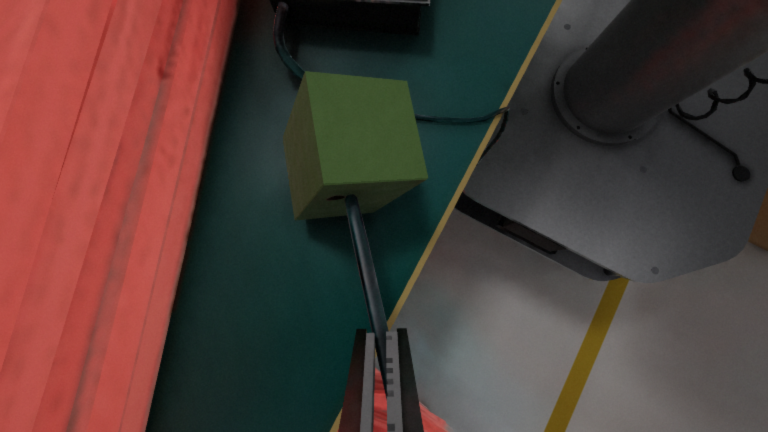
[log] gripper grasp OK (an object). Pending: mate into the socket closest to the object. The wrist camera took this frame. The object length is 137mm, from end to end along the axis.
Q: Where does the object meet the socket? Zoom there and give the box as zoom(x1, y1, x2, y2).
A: zoom(280, 170, 390, 280)
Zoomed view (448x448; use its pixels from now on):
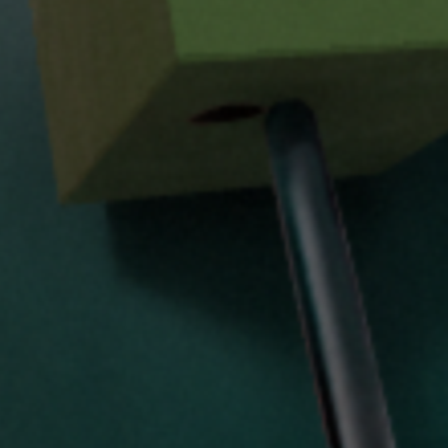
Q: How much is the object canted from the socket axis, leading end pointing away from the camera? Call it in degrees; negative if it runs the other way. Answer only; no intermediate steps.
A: 4
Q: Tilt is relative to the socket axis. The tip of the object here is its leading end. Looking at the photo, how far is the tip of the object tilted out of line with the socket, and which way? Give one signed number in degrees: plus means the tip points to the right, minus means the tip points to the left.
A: -2°
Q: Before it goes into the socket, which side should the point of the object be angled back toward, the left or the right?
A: It should be angled back toward the right.
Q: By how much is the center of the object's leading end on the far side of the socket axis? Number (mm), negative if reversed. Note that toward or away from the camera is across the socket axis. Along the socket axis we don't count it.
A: -2.3
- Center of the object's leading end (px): [286, 105]
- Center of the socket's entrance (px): [227, 114]
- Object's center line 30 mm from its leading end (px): [350, 391]
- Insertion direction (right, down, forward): [-0.19, -0.97, 0.16]
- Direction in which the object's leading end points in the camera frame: [-0.23, -0.95, 0.23]
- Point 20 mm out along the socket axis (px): [259, 304]
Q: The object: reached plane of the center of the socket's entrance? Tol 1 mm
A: Yes
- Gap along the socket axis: 0.6 mm
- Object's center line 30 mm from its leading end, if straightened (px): [338, 395]
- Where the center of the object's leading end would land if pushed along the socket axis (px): [285, 99]
